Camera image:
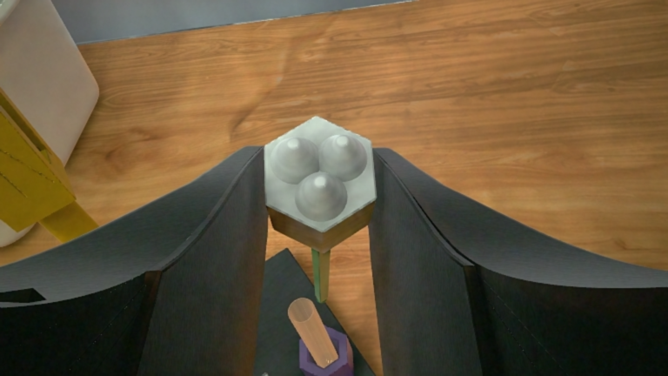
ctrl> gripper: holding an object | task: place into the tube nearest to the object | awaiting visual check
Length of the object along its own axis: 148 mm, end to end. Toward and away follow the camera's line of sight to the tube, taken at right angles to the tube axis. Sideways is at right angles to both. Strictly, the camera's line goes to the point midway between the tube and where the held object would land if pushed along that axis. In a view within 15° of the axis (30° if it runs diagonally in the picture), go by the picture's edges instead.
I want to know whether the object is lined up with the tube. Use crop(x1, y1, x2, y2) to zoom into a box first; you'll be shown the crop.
crop(240, 220, 390, 370)
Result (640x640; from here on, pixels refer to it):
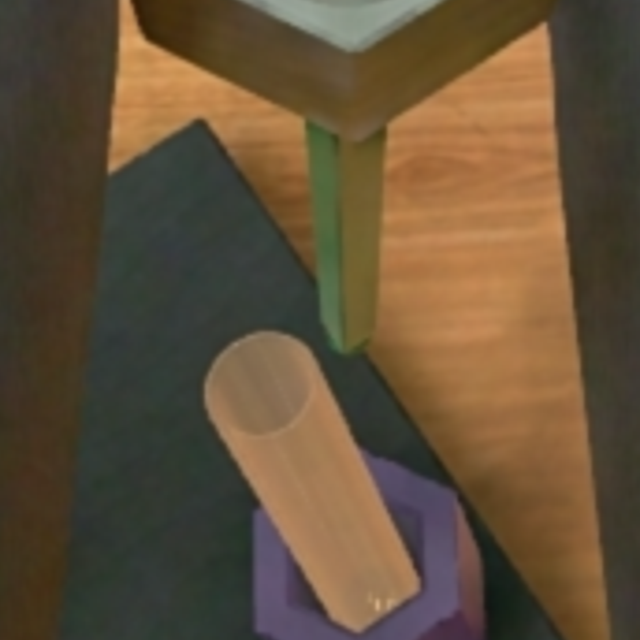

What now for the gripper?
Swing the object's top 3° left and 19° away from the camera, pivoting on its leading end. Move the object 10 mm left and 9 mm away from the camera. Then push it straight in.
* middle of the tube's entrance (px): (262, 386)
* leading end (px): (349, 334)
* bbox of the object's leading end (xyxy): [327, 312, 371, 356]
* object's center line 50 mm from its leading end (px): (347, 233)
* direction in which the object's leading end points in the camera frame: [-0.02, 0.35, 0.94]
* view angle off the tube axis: 27°
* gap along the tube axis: 20 mm
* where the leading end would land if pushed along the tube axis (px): (385, 415)
